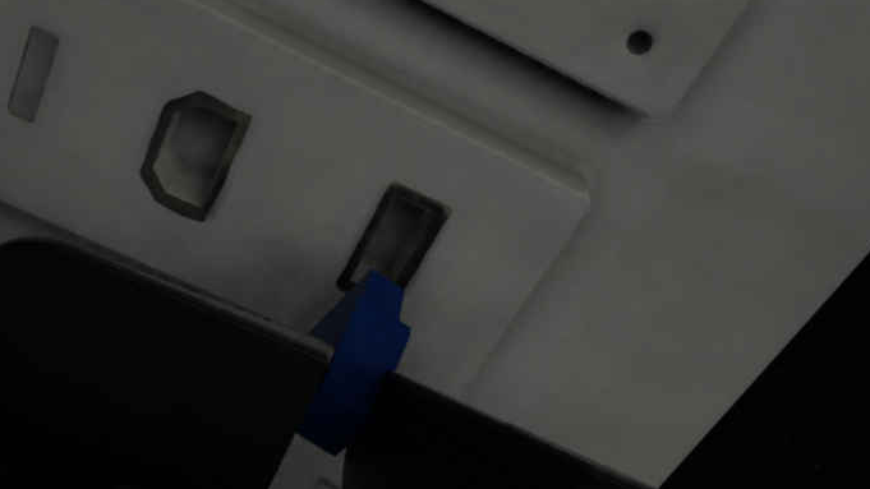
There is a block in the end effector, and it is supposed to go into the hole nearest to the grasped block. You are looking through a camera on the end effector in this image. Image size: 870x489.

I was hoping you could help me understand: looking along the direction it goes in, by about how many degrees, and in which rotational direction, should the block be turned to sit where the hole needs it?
11° counterclockwise
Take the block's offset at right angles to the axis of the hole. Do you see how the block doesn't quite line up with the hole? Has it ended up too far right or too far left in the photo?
It's ended up too far left.
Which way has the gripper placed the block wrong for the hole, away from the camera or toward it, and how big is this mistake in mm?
Away from the camera, 6.6 mm.
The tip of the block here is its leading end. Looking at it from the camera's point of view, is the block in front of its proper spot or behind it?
behind
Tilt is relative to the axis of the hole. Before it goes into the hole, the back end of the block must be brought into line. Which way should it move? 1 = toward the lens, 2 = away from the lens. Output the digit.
1
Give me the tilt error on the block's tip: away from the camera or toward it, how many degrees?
Toward the camera, 4°
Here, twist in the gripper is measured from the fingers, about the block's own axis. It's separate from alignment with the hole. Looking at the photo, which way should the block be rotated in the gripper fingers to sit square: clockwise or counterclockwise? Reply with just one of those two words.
counterclockwise
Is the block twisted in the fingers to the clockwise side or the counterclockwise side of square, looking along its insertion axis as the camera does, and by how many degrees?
the clockwise side, 13 degrees
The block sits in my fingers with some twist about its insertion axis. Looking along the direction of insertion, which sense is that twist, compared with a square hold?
Clockwise
